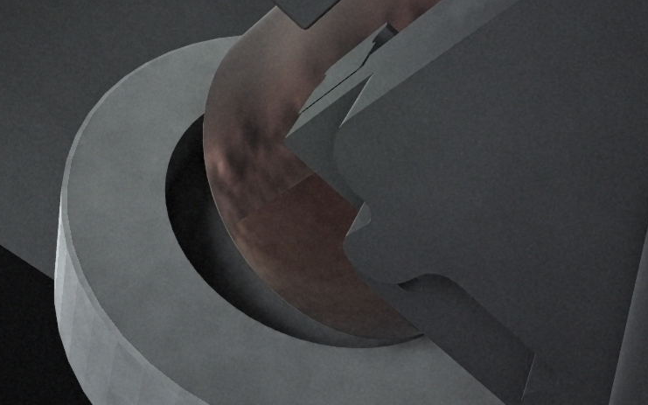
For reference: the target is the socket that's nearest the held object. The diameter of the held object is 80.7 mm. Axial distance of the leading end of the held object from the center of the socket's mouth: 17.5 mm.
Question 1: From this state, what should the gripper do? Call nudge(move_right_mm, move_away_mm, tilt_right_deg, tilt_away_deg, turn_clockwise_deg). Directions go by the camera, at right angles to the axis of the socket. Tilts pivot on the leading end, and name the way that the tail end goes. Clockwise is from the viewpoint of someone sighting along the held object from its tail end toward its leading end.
nudge(-3.1, 2.0, -22, 11, 0)
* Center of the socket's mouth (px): x=331, y=201
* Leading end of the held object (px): x=360, y=164
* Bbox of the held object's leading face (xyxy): [201, 11, 493, 340]
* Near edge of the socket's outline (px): x=275, y=330
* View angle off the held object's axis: 41°
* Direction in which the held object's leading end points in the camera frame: [-0.53, 0.38, 0.76]
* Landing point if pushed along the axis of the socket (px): x=340, y=211
